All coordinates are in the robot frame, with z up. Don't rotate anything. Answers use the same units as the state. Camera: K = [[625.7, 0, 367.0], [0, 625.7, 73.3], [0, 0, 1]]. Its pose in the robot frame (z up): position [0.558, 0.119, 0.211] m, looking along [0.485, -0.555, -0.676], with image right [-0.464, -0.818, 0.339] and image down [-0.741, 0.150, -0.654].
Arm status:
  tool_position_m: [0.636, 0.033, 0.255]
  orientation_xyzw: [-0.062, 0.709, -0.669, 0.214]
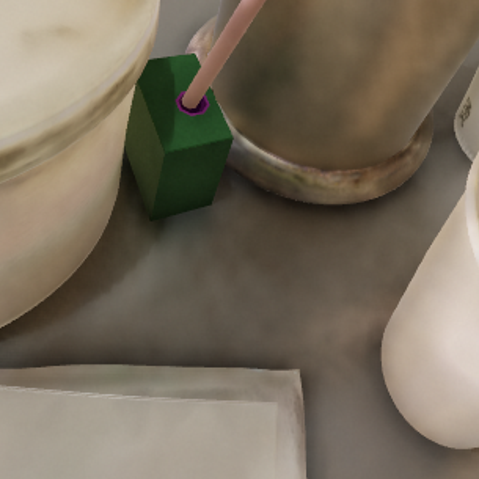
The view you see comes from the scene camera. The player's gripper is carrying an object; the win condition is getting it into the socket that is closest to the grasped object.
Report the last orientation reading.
[-0.062, 0.709, -0.669, 0.214]
